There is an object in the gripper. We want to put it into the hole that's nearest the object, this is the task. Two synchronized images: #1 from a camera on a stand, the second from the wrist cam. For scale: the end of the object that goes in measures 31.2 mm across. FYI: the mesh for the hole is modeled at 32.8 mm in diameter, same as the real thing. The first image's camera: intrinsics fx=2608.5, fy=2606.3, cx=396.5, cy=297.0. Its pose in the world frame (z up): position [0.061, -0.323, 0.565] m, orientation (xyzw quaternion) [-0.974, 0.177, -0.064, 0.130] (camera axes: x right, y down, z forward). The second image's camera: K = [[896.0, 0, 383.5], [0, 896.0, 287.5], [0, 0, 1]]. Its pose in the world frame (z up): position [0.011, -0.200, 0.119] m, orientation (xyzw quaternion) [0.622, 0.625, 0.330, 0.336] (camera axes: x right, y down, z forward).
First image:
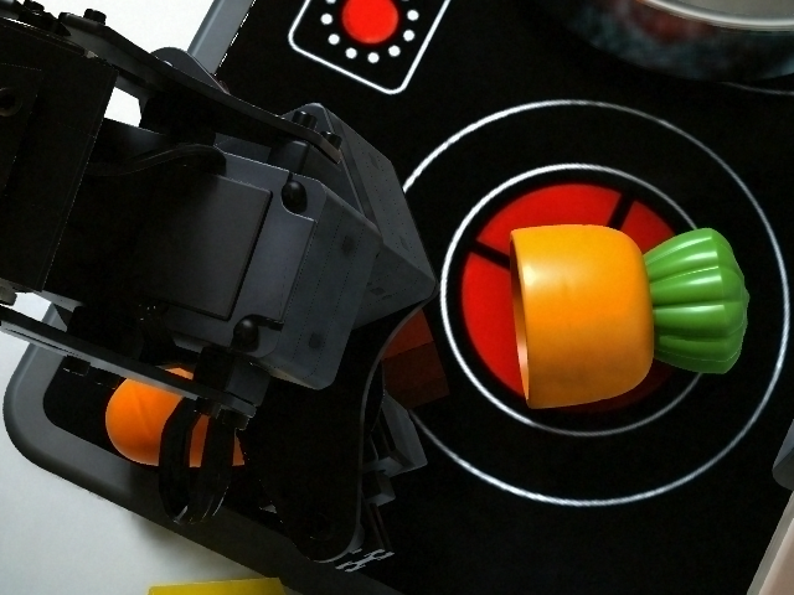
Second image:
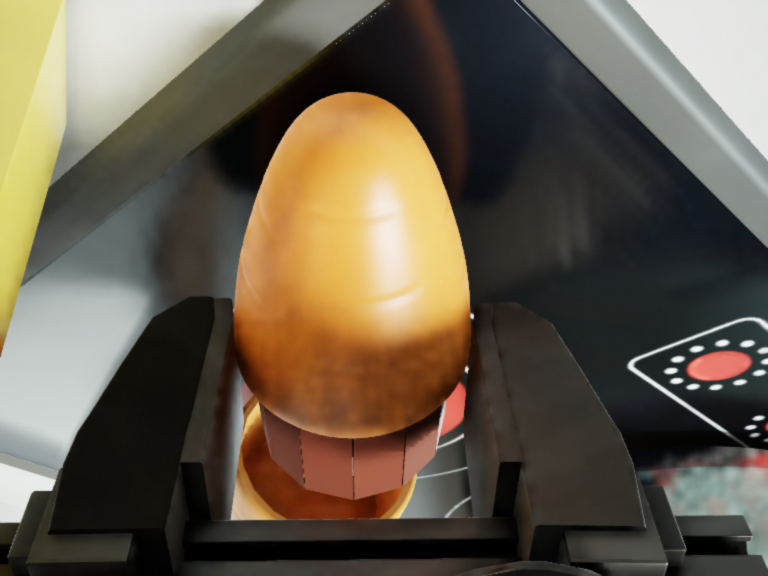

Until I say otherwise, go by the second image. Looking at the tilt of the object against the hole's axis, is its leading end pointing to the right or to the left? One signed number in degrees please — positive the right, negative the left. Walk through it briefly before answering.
Leading end at [353, 416]
50 mm back along its center line: [353, 218]
If it were straight, that would be at [442, 229]
The difference has a component of 85.3 px to the left
At about 7.47 px/mm, that's 85.3 / 7.47 = 11.4 mm
Its rear end leans asin(11.4 / 50) = 13° that way, so its leading end points to the right
Final answer: 13
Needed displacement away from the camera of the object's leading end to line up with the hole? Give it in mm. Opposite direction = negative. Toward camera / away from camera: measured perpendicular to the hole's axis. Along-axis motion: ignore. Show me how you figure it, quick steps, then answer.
The second image: leading end at [353, 416], hole at [326, 450]
The first image: leading end at [423, 322], hole at [519, 319]
Let g be the gap along the axis, d the offset away from the second image's camera, and s the offset to the right in the second image
s ≈ 1.8 mm
In the second image it looks 7.2 mm out along the axis: 0.51 g + 0.86 d - 0.01 s = 7.2
In the first image it looks 19.7 mm out along the axis: 1.0 g + 0.05 d - 0.01 s = 19.7
Solving: g = 19.9 mm, d = -3.4 mm
Final answer: 3.4
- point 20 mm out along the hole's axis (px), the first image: [423, 329]
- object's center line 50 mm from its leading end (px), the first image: [192, 404]
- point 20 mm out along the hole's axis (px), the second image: [351, 397]
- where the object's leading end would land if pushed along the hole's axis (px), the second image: [328, 469]
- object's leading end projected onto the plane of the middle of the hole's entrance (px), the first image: [520, 313]
